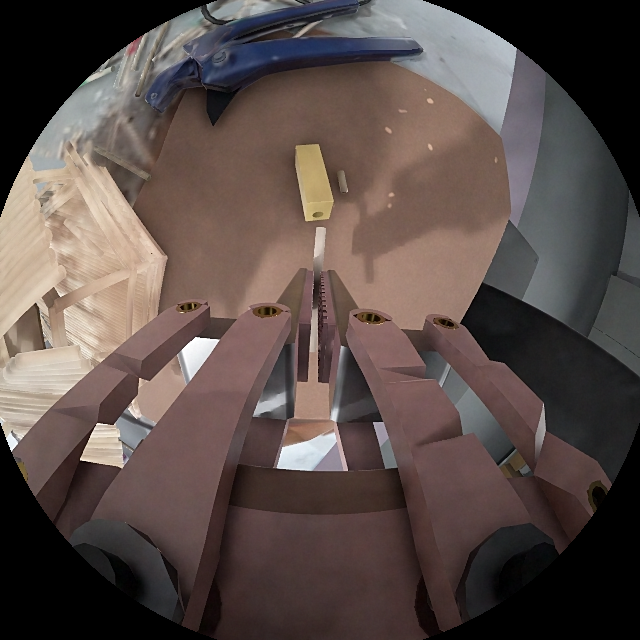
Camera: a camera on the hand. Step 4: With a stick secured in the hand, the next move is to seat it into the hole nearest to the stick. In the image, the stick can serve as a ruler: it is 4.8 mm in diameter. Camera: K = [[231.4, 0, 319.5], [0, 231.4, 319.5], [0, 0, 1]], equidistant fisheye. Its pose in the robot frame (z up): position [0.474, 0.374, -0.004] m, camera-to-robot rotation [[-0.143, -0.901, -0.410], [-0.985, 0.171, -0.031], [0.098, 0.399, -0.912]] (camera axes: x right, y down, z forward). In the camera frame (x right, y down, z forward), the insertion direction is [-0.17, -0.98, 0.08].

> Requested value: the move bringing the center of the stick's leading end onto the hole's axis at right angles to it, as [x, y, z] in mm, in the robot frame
[0.1, 0.2, 0.1]
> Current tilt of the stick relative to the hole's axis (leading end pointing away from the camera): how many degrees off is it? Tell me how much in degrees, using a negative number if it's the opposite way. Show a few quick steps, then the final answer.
If it were straight, the stick would be seen about 63° from end-on
It's seen about 75° from end-on
Its back end leans 75 - 63 = 12° away from the camera, so its leading end points towards the camera
Answer: -12
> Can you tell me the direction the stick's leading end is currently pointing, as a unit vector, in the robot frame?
[0.93, -0.24, -0.26]
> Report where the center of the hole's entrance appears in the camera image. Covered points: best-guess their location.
(317, 214)
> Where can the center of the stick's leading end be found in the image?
(321, 228)
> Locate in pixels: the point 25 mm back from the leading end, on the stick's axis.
(317, 277)
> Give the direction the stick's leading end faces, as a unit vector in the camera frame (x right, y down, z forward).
[0.08, -0.99, -0.14]
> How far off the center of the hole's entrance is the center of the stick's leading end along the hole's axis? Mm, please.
8.1 mm
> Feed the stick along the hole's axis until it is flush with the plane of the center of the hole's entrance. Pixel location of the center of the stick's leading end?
(318, 214)
